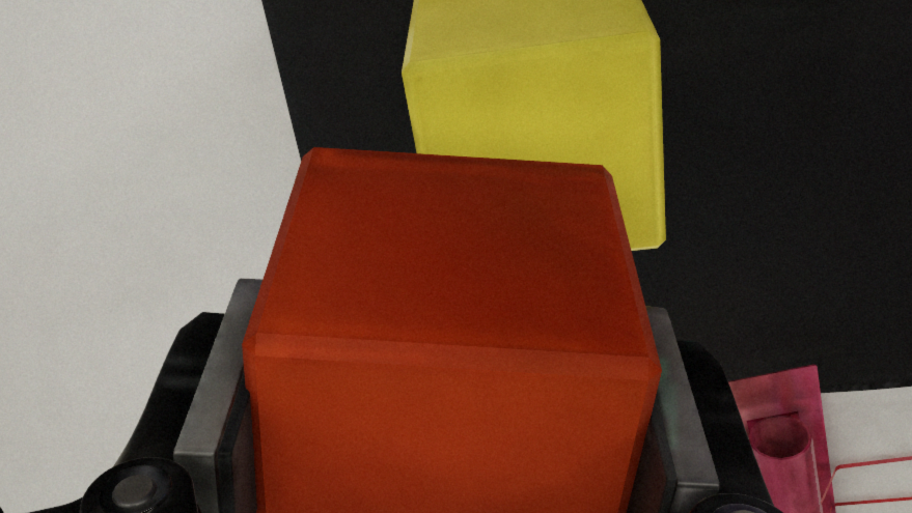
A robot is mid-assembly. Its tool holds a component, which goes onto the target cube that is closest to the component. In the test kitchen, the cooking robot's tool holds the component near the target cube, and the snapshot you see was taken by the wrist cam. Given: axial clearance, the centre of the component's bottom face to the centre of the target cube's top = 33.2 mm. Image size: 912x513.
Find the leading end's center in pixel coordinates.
(449, 275)
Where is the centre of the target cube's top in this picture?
(541, 165)
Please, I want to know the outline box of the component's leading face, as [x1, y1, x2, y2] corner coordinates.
[306, 143, 610, 387]
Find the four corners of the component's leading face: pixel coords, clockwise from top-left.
(306, 143), (610, 161), (570, 387), (312, 371)
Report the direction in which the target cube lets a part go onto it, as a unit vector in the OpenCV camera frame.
[0.04, -0.53, 0.85]
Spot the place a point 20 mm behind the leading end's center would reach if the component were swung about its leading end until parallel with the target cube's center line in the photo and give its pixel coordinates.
(446, 349)
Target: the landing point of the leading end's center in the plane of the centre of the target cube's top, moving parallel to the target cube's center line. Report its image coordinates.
(452, 181)
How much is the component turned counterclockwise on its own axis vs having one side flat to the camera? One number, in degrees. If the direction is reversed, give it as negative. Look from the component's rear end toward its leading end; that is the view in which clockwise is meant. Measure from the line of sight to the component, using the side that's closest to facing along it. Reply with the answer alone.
-2
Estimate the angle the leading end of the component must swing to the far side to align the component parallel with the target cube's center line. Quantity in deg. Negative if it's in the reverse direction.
0
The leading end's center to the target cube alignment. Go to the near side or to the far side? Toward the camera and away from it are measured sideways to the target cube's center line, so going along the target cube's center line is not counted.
Near side
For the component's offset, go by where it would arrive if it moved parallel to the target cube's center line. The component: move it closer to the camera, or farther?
Closer
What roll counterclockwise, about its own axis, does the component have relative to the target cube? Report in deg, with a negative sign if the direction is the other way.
-12
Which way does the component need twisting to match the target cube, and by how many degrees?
Counterclockwise, 12°
